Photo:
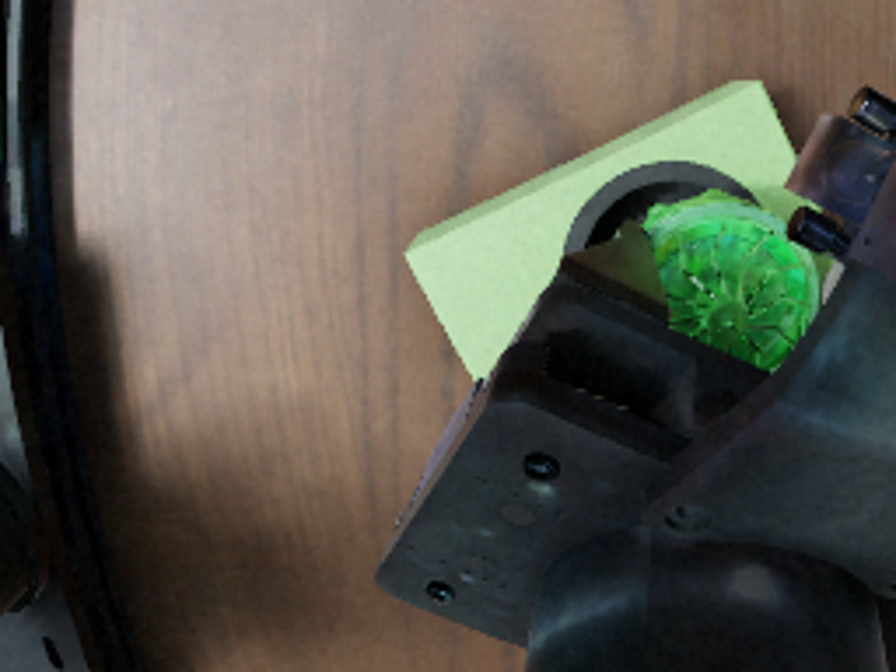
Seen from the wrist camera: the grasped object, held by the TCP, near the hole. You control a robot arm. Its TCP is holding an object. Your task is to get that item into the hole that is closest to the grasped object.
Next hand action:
Swing the object's rear end 3 degrees right and 5 degrees up in the image, pivoting on its leading end. Shift the object 6.6 mm left and 1.6 mm down in the image. Then push it straight in.
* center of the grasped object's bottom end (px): (706, 276)
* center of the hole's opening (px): (672, 269)
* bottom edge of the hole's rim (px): (673, 354)
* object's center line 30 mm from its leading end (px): (725, 316)
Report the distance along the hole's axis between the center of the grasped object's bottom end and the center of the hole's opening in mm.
Unclear at this size: probably 3 to 29 mm. A closer look would settle it.
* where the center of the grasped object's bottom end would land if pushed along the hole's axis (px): (694, 263)
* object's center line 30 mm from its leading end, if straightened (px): (732, 306)
